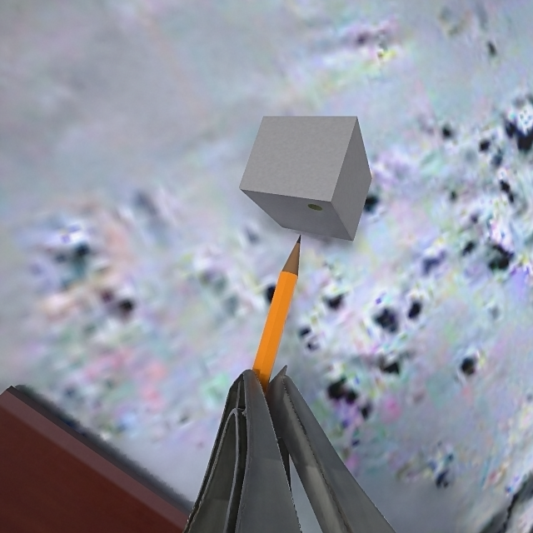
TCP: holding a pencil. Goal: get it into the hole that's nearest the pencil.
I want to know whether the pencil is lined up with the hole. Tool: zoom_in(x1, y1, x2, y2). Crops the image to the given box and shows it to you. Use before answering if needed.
zoom_in(210, 180, 340, 310)
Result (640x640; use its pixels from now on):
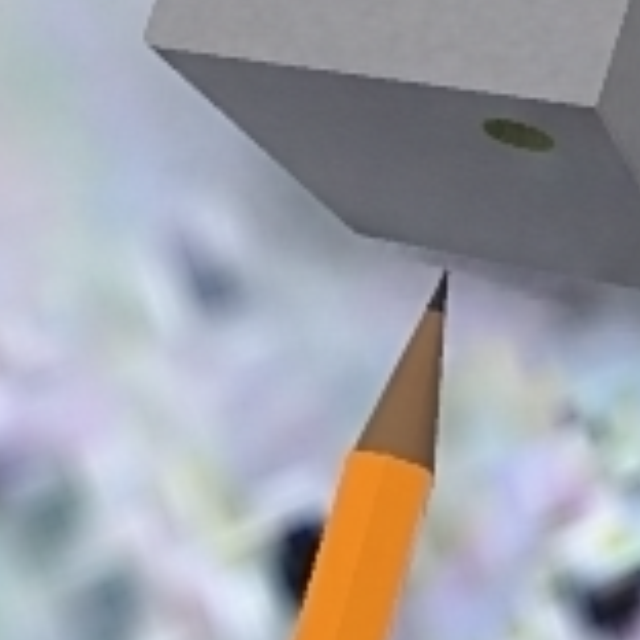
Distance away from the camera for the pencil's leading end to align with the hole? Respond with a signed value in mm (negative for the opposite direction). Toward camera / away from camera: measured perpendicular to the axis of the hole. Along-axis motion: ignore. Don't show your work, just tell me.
-5
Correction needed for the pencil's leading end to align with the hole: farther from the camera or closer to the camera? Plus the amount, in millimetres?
closer, 5 mm
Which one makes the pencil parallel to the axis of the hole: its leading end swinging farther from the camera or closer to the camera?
closer
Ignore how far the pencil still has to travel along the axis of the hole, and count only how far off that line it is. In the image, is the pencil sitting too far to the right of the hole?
No
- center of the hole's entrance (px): (518, 135)
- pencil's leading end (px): (447, 268)
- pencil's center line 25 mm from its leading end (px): (364, 562)
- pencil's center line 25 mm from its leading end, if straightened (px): (354, 561)
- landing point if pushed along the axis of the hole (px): (486, 146)
